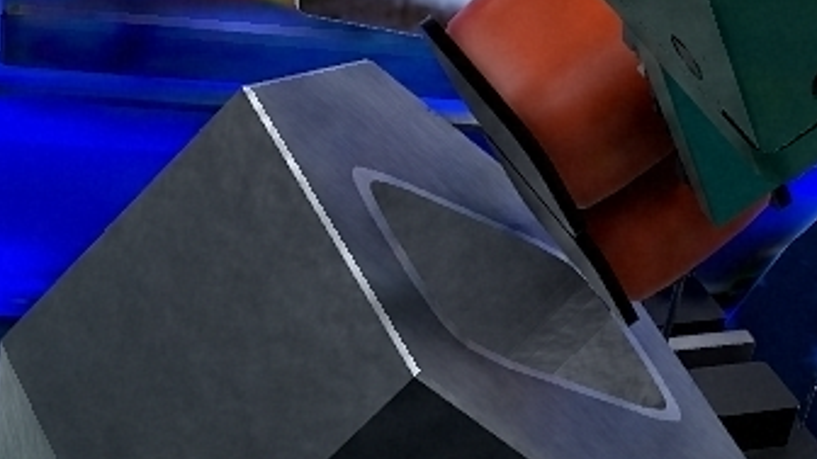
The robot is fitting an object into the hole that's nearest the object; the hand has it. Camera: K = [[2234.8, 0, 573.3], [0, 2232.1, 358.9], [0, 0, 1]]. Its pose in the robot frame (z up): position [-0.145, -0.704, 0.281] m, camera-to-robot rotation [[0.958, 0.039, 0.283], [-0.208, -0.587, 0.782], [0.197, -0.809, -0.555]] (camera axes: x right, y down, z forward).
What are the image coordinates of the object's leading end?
(527, 183)

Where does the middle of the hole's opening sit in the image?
(525, 299)

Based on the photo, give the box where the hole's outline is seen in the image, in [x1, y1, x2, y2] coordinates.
[370, 181, 666, 408]

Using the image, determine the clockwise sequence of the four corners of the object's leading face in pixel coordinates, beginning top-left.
(408, 11), (528, 154), (635, 338), (526, 207)

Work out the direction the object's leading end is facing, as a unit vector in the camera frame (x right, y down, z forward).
[-0.80, 0.60, -0.04]

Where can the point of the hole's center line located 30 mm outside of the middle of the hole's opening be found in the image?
(679, 153)

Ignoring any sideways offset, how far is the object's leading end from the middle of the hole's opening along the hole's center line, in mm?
12.4 mm

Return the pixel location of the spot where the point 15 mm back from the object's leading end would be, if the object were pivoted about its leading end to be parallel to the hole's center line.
(605, 108)

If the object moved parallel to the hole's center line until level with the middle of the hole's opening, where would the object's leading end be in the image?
(465, 244)

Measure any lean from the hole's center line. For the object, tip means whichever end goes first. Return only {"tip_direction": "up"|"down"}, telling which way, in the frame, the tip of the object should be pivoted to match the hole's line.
{"tip_direction": "down"}

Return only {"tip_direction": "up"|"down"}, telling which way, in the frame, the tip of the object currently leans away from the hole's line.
{"tip_direction": "up"}

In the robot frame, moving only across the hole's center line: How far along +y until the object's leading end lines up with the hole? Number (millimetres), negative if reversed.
-4.0

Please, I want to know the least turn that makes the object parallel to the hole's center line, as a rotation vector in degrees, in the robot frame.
[11, -16, -7]

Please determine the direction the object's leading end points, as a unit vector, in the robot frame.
[-0.75, -0.22, -0.62]

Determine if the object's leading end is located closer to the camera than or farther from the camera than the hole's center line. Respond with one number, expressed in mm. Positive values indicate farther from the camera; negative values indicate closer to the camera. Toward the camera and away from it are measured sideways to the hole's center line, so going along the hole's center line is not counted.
-2.2

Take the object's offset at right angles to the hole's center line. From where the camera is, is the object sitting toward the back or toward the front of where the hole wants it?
front

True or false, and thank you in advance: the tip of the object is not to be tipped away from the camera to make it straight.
False

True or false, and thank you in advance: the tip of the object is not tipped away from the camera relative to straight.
True

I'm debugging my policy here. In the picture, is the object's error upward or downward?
Upward

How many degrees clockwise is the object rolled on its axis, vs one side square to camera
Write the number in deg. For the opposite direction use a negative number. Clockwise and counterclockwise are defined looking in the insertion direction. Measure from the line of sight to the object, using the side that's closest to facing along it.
34
